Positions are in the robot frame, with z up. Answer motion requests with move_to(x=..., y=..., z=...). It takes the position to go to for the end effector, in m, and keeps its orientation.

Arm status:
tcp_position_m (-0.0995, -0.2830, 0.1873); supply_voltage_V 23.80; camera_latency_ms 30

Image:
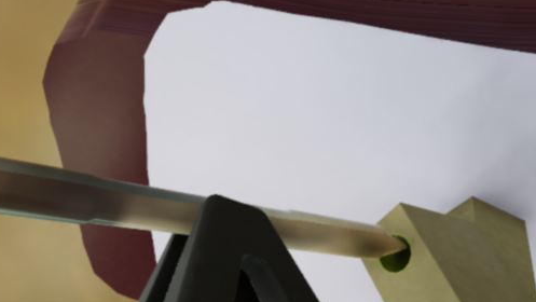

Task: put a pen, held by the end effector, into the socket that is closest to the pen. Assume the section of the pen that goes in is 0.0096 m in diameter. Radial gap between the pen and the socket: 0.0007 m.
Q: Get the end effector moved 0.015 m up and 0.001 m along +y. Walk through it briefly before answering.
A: Now at (-0.0995, -0.2830, 0.1873)
Move by (0.0000, 0.0010, 0.0150)
x: -0.0995 + 0.0000 = -0.0995
y: -0.2830 + 0.0010 = -0.2820
z: 0.1873 + 0.0150 = 0.2023
So: move_to(x=-0.0995, y=-0.2820, z=0.2023)
